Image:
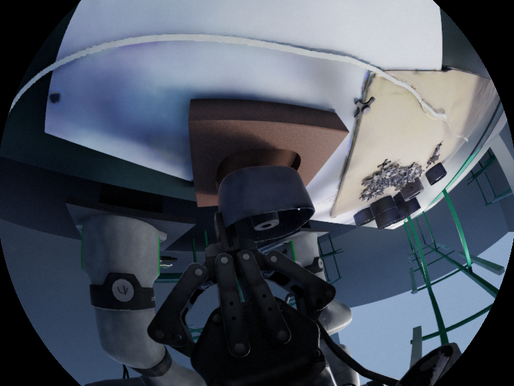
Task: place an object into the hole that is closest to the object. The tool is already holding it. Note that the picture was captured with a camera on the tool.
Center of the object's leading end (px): (256, 188)
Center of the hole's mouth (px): (257, 176)
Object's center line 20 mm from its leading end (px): (261, 206)
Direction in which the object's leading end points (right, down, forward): [-0.22, -0.85, 0.47]
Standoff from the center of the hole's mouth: 13.4 mm
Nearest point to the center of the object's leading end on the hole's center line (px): (260, 187)
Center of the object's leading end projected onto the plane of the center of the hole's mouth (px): (254, 177)

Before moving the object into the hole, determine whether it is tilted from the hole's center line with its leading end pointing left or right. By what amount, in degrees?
Left, 1°

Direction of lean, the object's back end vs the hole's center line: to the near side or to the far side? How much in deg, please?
Near side, 1°

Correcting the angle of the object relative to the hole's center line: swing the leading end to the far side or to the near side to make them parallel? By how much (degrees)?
Near side, 1°
